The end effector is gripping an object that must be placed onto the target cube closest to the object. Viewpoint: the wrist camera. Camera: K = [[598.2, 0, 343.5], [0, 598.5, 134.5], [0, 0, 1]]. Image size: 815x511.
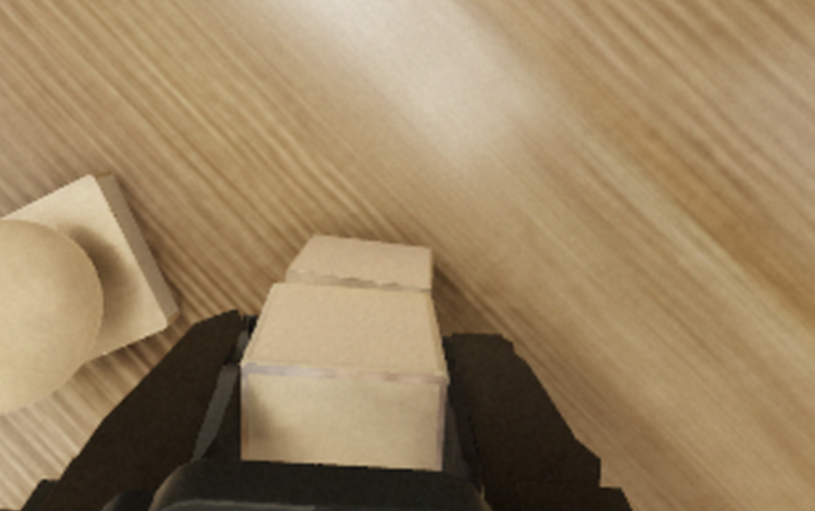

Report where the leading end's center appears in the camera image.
x=349, y=361
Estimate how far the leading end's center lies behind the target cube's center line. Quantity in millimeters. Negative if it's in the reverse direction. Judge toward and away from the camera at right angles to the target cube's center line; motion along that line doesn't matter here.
0.4
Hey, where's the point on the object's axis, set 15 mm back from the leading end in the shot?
x=345, y=407
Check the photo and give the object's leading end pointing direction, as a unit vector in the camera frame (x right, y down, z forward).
[0.05, -0.15, 0.99]
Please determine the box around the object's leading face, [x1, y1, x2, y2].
[267, 280, 435, 438]
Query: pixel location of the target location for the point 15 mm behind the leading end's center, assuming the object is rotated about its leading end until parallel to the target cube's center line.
x=337, y=401
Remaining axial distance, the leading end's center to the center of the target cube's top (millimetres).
5.4 mm
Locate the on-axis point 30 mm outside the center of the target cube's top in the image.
x=326, y=431
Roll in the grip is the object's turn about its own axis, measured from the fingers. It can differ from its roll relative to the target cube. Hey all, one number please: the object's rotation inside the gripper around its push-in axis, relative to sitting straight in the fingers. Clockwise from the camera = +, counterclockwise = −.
2°
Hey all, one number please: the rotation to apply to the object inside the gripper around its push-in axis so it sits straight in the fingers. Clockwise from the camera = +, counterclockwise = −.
-2°
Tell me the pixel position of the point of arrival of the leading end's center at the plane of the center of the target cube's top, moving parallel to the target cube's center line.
x=352, y=349
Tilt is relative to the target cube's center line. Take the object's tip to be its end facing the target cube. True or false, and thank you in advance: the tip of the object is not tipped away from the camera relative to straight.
True
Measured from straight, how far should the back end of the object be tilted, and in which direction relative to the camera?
2°, toward the camera
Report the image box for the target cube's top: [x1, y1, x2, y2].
[274, 269, 433, 425]
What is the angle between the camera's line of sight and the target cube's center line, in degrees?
26
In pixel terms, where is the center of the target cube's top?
x=351, y=346
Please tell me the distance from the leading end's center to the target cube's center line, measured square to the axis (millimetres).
0.5
